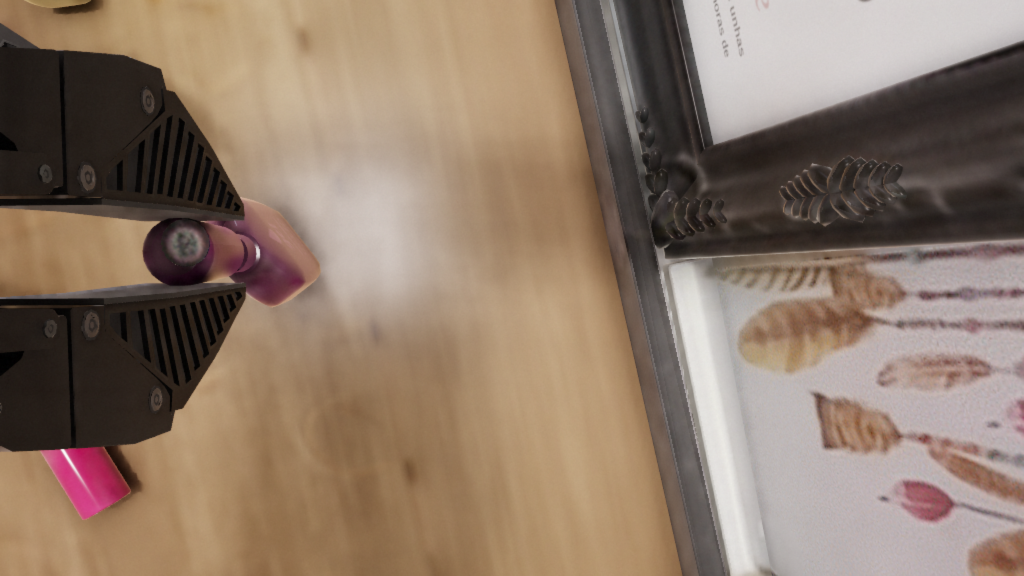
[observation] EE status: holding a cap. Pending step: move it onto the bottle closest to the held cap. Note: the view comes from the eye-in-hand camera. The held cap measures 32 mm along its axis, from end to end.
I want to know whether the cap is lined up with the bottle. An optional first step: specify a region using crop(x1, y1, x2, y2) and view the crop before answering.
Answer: crop(150, 200, 260, 310)
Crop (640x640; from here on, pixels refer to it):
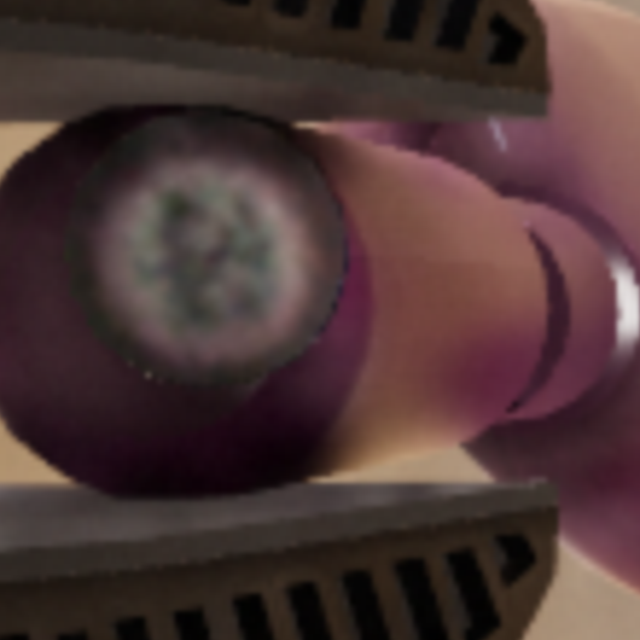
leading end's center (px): (395, 305)
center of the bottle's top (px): (454, 312)
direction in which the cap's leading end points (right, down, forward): [-0.05, -0.04, 1.00]
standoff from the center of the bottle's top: 3 mm
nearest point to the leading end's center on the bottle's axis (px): (434, 313)
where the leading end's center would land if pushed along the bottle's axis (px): (415, 304)
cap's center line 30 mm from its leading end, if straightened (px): (156, 316)
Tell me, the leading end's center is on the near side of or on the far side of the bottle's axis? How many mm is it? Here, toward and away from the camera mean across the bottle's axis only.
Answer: far side, 2 mm
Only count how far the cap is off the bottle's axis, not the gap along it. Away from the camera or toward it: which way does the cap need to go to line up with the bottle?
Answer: toward
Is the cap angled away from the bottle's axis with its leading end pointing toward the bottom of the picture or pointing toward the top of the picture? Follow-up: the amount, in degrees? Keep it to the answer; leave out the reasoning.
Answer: down, 1 degree
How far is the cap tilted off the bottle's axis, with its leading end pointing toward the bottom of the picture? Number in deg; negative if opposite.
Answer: +1
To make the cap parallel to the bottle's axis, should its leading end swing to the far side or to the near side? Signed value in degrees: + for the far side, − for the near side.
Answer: -1
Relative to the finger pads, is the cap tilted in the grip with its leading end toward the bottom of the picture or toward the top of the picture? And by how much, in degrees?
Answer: 0 degrees
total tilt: 1 degree
